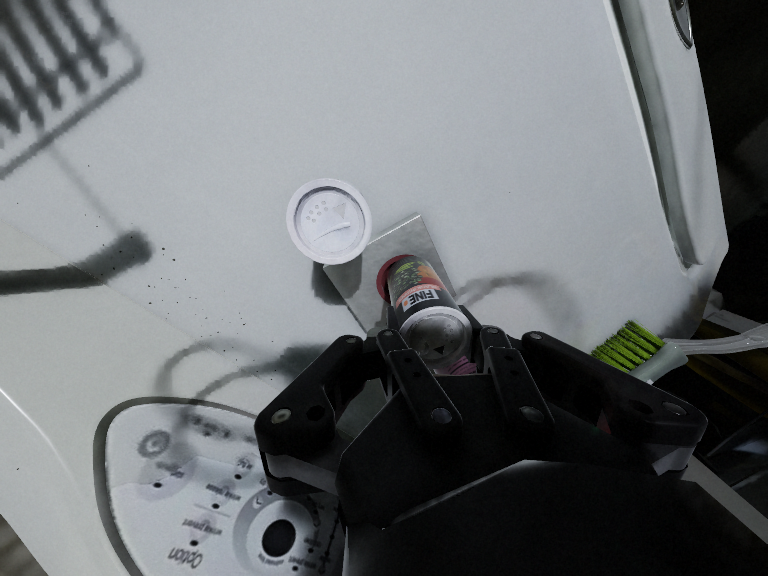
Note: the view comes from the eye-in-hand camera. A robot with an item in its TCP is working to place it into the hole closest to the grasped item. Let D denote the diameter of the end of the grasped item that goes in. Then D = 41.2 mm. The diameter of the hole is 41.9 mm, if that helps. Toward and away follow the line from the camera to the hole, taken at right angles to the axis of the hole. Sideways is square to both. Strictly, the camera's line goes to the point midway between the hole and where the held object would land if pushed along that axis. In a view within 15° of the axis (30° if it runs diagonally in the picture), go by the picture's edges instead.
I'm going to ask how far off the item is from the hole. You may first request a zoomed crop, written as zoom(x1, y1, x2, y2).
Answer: zoom(360, 230, 500, 370)
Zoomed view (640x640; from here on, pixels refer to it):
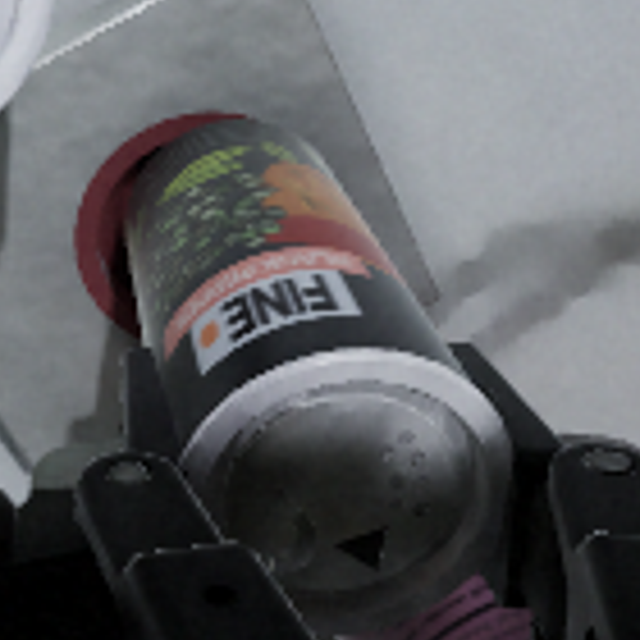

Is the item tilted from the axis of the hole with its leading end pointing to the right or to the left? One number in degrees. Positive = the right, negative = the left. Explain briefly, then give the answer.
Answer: Leading end at x=232, y=221
50 mm back along its center line: x=283, y=353
If it were straight, that would be at x=293, y=349
The difference has a component of 10.6 px to the left
At about 6.67 px/mm, that's 10.6 / 6.67 = 1.6 mm
Its back end leans asin(1.6 / 50) = 2° that way, so its leading end points to the right
Answer: +2

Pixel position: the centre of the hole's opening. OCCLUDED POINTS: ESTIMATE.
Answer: x=204, y=237

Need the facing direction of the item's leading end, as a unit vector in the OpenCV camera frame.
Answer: [-0.06, -0.43, 0.90]

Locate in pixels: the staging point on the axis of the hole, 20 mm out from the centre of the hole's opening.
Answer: x=222, y=281

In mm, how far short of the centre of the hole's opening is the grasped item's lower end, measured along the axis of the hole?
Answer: 2.6 mm

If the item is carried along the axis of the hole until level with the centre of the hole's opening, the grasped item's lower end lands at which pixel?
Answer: x=229, y=216
